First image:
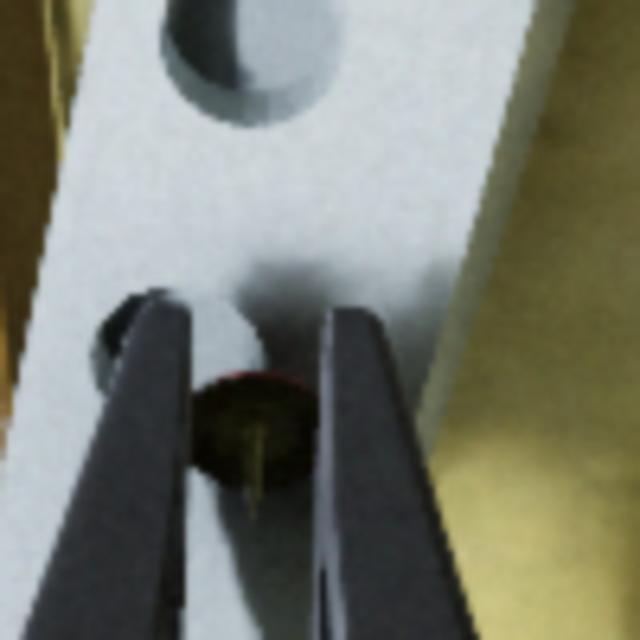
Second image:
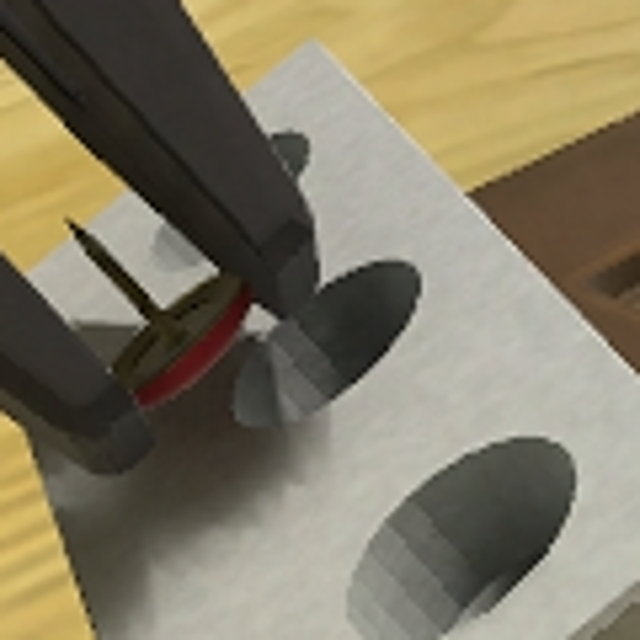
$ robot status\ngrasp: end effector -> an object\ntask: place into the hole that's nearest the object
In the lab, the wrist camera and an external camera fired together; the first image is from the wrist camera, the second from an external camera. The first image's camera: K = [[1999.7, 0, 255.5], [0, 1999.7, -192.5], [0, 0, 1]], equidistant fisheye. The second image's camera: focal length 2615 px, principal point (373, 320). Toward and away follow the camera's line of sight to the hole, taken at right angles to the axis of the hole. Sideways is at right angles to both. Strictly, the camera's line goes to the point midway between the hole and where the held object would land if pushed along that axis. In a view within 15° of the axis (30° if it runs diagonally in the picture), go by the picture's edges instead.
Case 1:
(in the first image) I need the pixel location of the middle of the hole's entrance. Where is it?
(177, 363)

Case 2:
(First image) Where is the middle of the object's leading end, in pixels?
(255, 412)

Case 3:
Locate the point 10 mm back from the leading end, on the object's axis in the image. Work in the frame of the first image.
(253, 506)

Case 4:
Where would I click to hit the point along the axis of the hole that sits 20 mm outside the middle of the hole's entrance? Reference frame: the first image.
(165, 516)

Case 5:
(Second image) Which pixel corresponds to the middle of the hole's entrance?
(325, 342)

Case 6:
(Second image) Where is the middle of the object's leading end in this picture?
(201, 366)

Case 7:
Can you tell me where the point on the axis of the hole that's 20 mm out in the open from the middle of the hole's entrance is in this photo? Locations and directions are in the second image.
(90, 67)

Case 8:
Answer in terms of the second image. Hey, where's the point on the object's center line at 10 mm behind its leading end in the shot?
(76, 229)

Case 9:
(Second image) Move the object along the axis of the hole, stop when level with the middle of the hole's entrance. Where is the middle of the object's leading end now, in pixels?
(235, 405)

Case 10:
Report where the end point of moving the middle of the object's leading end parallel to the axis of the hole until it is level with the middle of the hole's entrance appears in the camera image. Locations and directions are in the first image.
(255, 390)

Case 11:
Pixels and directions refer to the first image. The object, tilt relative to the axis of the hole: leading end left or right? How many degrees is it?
0°

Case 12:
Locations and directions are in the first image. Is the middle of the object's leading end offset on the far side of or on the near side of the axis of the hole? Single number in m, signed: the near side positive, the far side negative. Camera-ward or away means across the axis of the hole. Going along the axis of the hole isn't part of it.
-0.0020

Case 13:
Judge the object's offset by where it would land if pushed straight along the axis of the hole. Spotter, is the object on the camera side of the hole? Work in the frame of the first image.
No

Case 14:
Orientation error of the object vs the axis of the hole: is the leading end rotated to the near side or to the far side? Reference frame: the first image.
near side

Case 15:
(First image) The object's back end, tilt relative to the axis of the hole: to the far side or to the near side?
far side

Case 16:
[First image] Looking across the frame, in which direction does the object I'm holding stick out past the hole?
To the right.

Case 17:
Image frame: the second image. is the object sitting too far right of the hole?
no

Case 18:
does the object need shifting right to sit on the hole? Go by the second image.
yes
